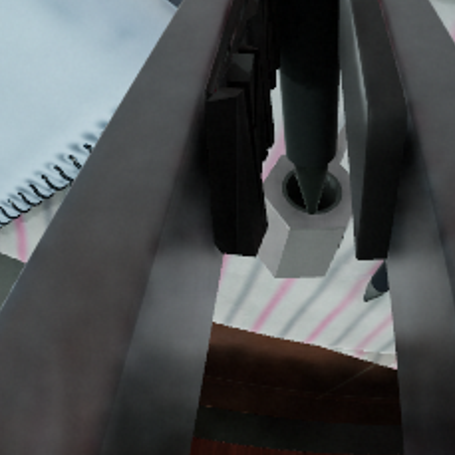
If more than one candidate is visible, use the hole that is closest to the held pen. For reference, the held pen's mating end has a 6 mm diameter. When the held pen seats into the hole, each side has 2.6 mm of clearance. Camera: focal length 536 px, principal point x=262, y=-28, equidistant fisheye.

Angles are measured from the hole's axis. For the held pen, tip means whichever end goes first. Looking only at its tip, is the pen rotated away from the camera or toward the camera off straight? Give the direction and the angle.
Toward the camera, 5.4°
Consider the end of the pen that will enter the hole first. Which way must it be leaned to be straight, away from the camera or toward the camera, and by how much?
Away from the camera, 5.4°
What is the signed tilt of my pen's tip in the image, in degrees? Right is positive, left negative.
12.4°
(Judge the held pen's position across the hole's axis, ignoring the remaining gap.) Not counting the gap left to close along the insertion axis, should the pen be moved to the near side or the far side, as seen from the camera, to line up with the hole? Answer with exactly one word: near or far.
far
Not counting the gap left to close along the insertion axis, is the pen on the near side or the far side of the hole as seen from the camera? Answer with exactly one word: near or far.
near
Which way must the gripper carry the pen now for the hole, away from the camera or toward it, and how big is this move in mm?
Away from the camera, 7.1 mm.
